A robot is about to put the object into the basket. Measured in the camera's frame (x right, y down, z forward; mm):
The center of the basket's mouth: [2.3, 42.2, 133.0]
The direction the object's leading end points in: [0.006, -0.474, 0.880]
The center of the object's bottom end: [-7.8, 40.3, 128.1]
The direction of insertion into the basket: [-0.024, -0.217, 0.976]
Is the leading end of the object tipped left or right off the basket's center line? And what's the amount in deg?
Right, 1.7°
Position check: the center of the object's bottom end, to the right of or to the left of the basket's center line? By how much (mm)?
Left, 10.2 mm
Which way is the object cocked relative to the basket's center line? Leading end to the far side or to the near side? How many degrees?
Near side, 15.8°
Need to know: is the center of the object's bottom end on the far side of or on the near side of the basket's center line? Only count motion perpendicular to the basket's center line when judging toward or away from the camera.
Near side
